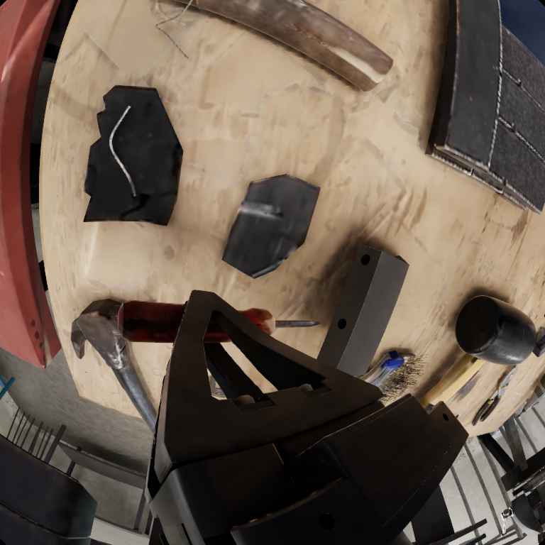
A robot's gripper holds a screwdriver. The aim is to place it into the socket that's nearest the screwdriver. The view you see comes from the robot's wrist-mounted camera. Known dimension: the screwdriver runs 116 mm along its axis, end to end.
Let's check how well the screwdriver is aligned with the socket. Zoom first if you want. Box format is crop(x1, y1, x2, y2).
crop(250, 270, 350, 370)
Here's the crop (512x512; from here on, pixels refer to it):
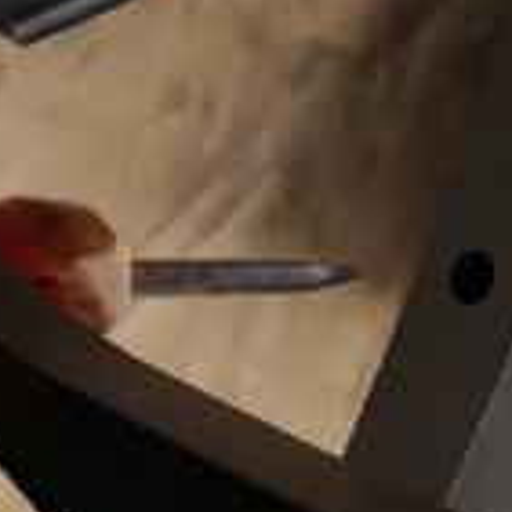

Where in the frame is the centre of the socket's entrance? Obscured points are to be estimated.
[471, 277]

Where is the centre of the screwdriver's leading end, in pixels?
[356, 273]

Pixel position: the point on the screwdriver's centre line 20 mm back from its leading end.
[238, 276]

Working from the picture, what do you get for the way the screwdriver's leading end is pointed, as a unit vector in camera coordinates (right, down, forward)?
[0.79, 0.11, 0.60]

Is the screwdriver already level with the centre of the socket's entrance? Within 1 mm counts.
No

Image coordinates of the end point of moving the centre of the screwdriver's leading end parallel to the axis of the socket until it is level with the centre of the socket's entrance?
[428, 280]

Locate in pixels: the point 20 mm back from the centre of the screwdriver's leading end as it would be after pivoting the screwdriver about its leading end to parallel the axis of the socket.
[235, 262]

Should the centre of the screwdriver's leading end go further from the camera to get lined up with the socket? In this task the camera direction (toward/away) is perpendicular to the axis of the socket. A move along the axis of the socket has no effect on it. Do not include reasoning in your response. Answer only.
No

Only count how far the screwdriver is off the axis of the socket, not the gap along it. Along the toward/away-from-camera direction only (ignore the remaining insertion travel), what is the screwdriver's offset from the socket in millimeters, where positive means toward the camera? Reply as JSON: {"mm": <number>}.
{"mm": -7.3}

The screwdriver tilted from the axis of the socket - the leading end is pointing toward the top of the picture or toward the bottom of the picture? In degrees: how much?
5 degrees up

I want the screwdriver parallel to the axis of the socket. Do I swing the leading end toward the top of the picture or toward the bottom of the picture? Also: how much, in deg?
5 degrees down
